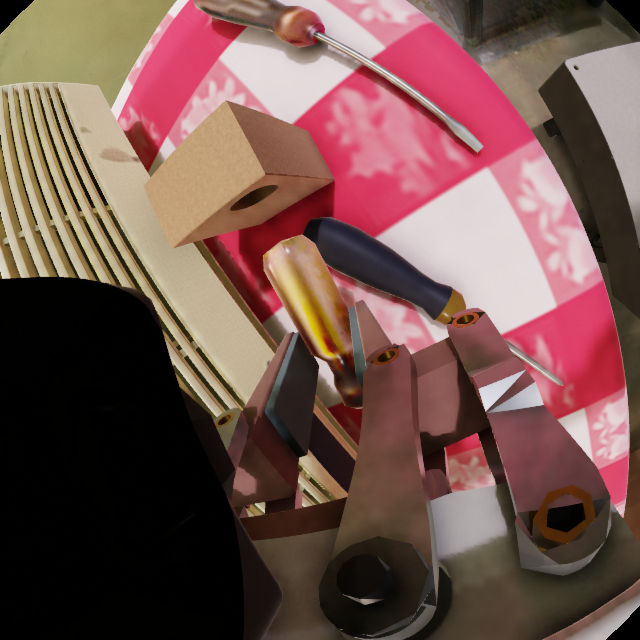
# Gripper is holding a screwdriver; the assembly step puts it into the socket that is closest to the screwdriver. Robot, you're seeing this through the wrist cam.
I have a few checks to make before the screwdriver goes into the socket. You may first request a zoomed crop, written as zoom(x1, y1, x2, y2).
zoom(100, 60, 440, 400)
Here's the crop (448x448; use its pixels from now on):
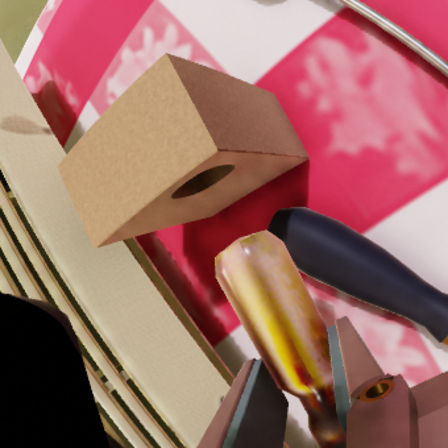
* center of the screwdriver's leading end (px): [238, 238]
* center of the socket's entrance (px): [203, 181]
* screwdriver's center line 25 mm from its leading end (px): [274, 306]
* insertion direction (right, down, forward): [-0.45, -0.87, -0.22]
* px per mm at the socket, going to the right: 2.8

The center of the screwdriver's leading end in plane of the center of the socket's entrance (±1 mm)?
no
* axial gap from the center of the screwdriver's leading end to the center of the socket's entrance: 2.5 cm
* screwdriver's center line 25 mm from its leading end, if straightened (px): [273, 306]

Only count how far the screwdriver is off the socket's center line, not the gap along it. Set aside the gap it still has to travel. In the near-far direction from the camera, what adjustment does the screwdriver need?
Move it farther from the camera.

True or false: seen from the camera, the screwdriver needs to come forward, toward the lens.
False

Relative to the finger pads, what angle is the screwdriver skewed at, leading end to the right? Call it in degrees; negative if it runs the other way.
-1

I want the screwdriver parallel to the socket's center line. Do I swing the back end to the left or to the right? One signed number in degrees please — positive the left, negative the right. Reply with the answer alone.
1
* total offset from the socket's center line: 1.3 cm
